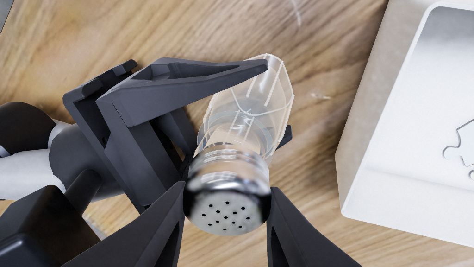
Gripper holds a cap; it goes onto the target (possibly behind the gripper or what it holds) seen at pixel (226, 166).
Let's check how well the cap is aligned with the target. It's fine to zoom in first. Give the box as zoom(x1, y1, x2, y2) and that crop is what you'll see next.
zoom(160, 100, 280, 220)
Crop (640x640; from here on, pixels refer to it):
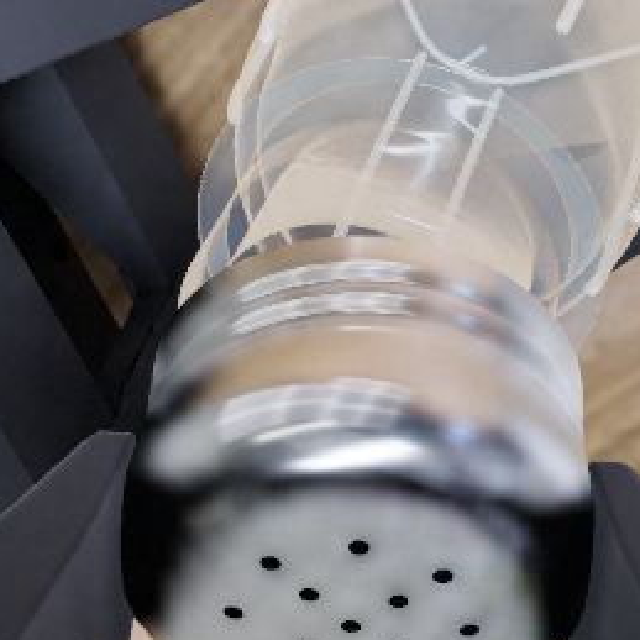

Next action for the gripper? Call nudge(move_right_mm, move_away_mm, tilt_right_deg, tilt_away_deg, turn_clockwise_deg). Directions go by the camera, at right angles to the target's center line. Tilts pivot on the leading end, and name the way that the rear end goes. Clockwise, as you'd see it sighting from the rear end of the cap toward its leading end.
nudge(-2.3, 0.9, -13, -4, 0)

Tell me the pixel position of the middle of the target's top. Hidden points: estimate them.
(352, 354)

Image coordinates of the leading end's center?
(367, 395)

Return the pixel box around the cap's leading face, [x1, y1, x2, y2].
[153, 235, 580, 530]

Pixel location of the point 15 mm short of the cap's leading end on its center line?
(357, 551)

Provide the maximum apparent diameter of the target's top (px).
372

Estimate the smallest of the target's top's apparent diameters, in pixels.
284

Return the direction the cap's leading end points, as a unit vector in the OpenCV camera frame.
[0.03, -0.63, 0.78]

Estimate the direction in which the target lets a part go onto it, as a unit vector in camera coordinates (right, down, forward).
[0.22, -0.50, 0.84]

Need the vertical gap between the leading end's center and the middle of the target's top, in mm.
5

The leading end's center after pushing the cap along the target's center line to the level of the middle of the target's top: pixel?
(382, 357)

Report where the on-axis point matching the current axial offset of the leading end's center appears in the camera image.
(336, 392)
